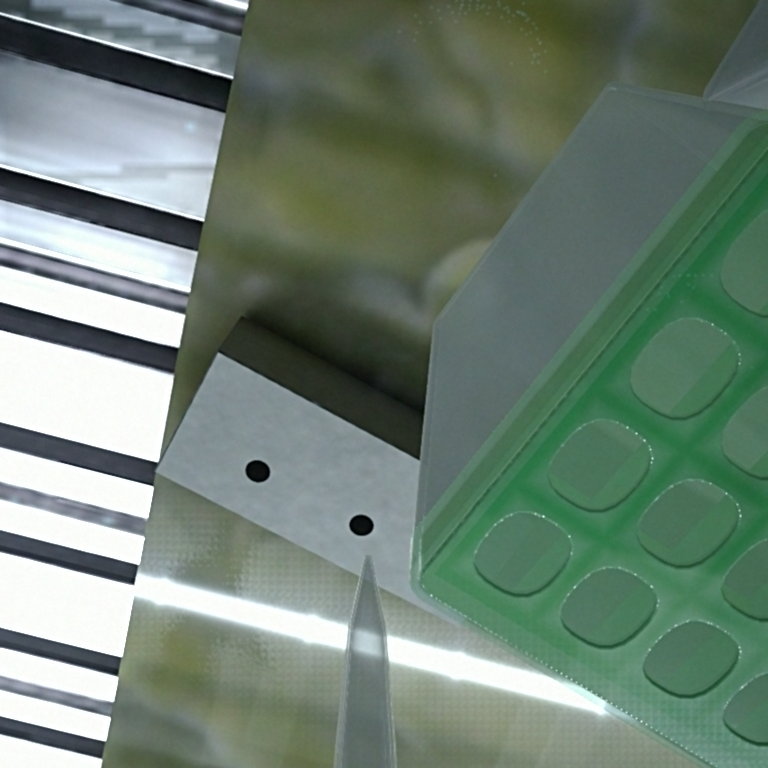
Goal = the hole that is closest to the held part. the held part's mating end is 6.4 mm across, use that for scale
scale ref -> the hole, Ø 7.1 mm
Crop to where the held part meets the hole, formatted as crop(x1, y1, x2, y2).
crop(250, 400, 490, 640)
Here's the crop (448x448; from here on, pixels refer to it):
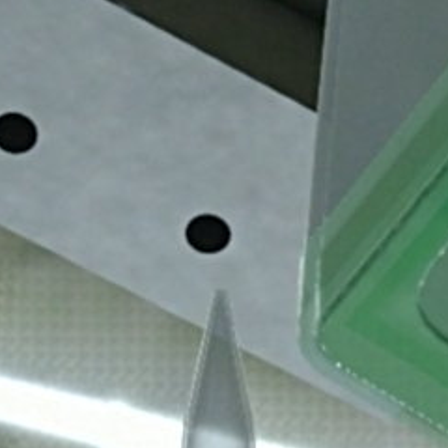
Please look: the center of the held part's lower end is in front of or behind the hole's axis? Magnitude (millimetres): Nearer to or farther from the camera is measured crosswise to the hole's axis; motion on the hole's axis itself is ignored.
in front, 7 mm
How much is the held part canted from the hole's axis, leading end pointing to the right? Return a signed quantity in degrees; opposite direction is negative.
-3
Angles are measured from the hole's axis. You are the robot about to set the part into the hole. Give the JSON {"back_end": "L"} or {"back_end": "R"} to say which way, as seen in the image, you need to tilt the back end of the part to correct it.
{"back_end": "L"}
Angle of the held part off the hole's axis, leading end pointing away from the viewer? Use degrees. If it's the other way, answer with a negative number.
9
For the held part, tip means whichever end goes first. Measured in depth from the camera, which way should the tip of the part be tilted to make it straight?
Toward the camera
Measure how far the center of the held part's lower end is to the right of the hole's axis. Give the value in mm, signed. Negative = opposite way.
3
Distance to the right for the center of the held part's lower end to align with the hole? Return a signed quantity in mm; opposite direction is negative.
-3
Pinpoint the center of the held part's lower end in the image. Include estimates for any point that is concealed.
(220,295)
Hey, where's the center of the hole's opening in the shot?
(208,234)
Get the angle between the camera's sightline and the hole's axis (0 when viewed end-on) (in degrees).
31°
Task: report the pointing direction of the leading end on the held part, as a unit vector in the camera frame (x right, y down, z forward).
[-0.01, -0.24, 0.97]
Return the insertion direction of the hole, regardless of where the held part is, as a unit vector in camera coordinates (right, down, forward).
[0.06, -0.37, 0.93]
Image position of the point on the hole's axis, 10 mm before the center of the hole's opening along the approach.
(202,269)
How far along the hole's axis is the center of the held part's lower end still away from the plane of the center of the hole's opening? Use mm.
26 mm
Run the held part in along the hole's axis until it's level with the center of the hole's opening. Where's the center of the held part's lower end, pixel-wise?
(233,200)
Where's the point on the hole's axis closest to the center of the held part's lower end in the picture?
(192,332)
